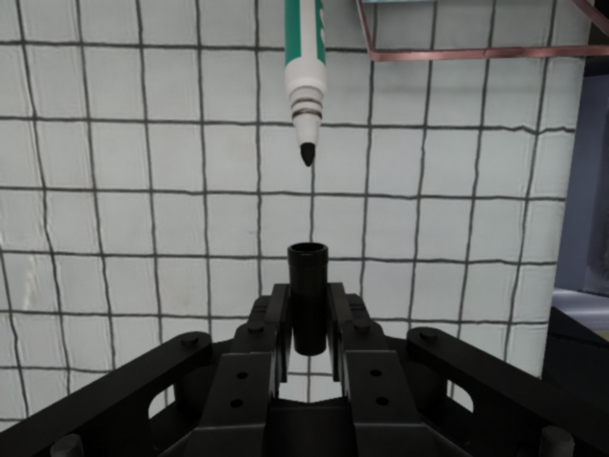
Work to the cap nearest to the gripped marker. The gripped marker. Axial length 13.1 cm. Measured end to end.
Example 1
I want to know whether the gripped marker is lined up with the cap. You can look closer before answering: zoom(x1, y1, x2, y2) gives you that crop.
zoom(190, 70, 390, 270)
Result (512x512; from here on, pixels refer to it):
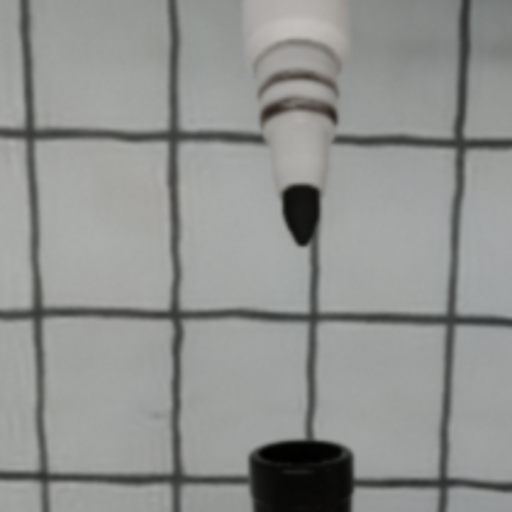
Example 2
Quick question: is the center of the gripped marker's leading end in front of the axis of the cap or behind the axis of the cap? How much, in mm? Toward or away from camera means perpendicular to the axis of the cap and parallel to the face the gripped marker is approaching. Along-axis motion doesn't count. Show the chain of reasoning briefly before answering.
Leading end at [302, 244], cap at [300, 452]
Gap along the axis ≈ 31.6 mm
Pushed straight in, it lands at [307, 460]
Its miss has a component of 8.6 px toward the viewer
Scale that way ≈ 1.85 px/mm
Offset = 8.6 / 1.85 = 4.6 mm
Answer: in front, 4.6 mm
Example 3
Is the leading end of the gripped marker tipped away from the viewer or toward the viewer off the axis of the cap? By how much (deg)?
toward, 30°
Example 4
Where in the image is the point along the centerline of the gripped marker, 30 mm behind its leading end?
[297, 63]
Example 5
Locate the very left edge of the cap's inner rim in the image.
[258, 453]
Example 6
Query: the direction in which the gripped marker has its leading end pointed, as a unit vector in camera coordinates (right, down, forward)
[0.02, 0.95, -0.30]
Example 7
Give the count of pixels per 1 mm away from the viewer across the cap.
1.8
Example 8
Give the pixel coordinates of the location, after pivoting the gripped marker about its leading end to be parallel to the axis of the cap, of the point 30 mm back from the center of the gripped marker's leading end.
[297, 17]
